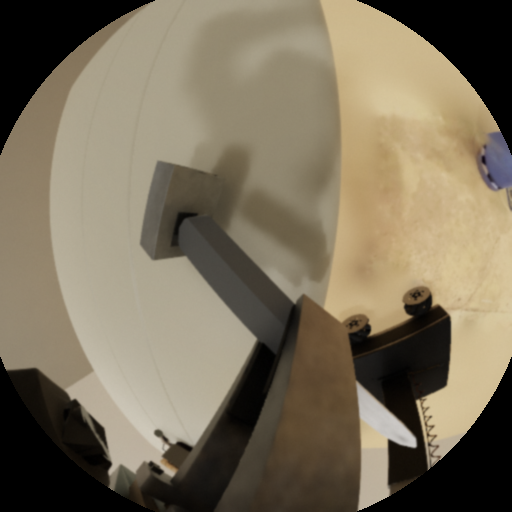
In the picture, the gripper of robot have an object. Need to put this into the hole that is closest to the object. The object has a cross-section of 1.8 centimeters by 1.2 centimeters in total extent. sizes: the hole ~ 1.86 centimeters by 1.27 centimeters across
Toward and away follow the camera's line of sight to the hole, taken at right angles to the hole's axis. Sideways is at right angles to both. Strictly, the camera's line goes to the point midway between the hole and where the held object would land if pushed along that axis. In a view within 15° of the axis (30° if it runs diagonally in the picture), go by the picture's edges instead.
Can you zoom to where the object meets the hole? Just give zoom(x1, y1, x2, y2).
zoom(140, 180, 300, 340)
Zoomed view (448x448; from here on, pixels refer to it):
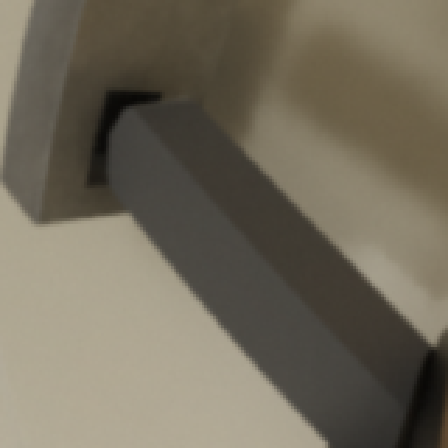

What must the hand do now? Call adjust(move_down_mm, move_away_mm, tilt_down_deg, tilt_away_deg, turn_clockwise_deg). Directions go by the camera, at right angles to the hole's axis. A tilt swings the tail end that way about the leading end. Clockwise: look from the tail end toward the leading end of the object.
adjust(2.9, 2.5, -11, -9, 11)

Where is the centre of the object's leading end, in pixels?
(137, 129)

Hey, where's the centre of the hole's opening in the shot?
(123, 139)

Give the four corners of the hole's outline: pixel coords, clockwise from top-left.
(107, 89), (162, 93), (138, 182), (85, 186)

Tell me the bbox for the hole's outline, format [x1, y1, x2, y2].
[85, 89, 162, 186]

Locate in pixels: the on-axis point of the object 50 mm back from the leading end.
(332, 347)

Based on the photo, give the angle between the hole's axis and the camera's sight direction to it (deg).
42°

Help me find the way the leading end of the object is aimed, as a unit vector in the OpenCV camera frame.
[-0.68, -0.67, 0.30]

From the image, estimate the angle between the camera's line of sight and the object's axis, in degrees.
52°

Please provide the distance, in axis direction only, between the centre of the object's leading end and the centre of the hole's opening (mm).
4.4 mm

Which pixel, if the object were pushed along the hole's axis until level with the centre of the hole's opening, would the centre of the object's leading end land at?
(124, 120)

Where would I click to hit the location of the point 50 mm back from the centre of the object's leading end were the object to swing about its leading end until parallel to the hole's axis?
(366, 286)

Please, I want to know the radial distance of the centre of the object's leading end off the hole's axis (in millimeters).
3.8 mm

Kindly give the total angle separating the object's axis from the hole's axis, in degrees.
15°
